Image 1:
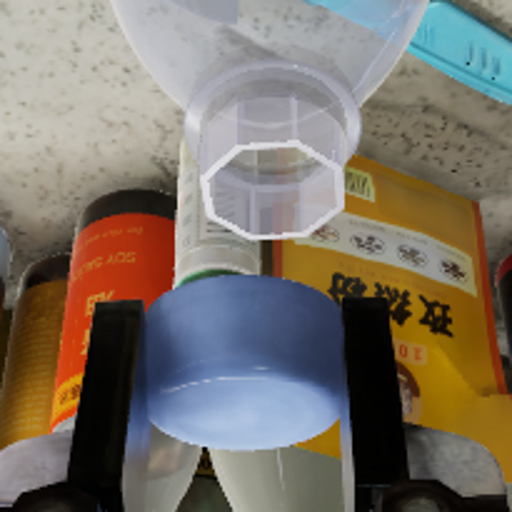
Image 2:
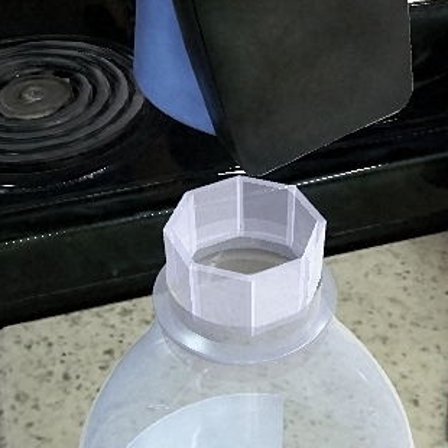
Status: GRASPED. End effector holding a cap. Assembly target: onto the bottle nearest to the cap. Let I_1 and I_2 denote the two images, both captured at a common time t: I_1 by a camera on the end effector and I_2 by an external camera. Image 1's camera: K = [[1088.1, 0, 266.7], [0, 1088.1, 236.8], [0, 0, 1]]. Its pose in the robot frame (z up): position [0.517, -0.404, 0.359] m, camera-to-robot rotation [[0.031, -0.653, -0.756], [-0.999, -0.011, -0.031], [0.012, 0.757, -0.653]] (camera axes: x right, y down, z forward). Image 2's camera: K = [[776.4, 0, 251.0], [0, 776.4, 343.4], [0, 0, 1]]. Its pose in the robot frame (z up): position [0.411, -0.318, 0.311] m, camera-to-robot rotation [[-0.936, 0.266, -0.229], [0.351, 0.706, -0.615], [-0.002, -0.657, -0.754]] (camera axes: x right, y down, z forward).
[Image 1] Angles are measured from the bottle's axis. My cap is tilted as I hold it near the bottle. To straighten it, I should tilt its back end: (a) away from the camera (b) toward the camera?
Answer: b
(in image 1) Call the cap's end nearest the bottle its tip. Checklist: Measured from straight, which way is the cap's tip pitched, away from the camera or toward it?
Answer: The tip is pitched 8° toward the camera.
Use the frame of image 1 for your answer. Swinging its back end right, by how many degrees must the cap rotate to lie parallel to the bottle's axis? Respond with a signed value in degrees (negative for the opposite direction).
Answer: 0
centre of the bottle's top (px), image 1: [273, 192]
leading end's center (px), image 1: [244, 325]
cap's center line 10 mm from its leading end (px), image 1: [244, 383]
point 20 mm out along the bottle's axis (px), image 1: [275, 281]
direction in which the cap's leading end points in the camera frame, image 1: [-0.01, -0.84, 0.55]
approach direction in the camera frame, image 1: [-0.01, -0.76, 0.65]
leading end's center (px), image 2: [256, 79]
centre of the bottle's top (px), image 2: [245, 225]
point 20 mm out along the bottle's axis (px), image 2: [243, 118]
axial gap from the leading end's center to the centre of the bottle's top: 29.0 mm
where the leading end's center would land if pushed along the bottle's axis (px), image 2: [255, 244]
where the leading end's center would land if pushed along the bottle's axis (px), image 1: [244, 192]
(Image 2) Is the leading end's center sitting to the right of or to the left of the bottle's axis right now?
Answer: right
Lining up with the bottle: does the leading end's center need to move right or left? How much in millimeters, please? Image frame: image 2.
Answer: 1.7 mm left
